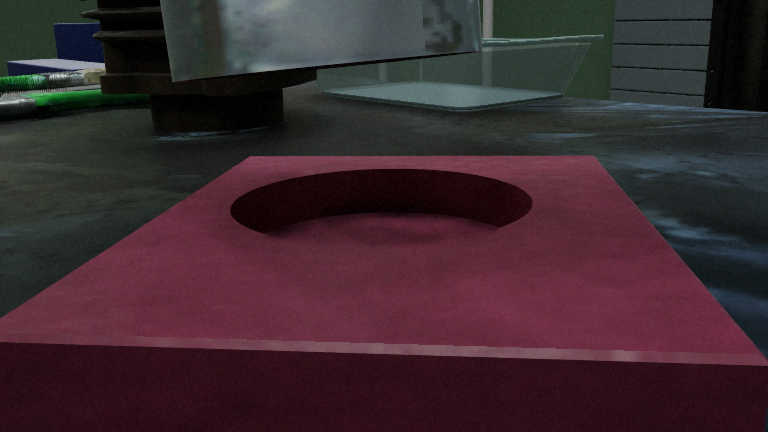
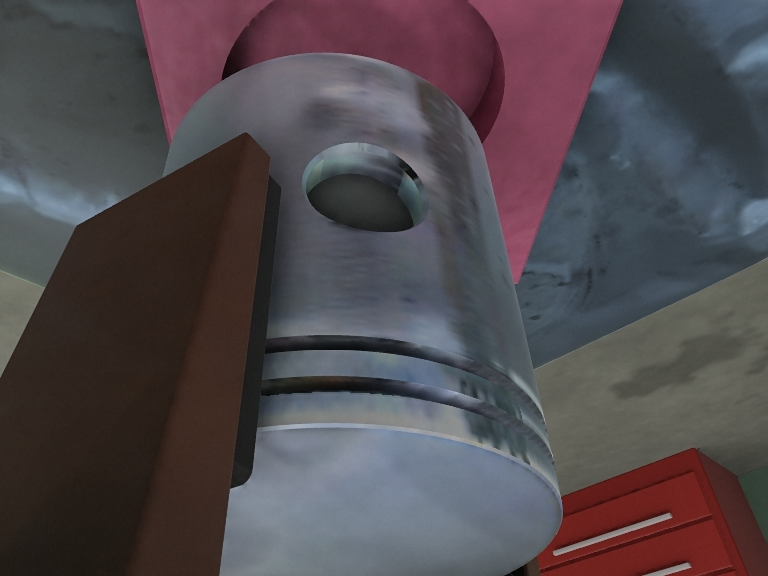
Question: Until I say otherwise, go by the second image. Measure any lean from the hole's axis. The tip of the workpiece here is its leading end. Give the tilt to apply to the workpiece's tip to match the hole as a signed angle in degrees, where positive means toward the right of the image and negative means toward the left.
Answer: -4°
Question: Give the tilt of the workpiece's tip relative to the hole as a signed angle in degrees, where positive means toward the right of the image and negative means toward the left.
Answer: +4°
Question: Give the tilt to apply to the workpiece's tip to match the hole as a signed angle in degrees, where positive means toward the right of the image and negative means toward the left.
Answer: -4°
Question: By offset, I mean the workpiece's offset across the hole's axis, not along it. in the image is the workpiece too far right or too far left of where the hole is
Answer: too far left
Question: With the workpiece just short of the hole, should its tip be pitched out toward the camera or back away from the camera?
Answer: Out toward the camera
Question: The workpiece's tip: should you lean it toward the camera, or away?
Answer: toward
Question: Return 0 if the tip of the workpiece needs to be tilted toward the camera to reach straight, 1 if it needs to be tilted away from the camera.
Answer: 0
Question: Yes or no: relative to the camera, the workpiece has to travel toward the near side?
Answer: No
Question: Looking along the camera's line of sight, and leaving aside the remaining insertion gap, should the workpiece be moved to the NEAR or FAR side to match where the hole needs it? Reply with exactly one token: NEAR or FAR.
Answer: FAR
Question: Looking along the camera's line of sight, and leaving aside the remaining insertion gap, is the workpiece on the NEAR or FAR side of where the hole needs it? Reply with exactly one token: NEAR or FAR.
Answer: NEAR
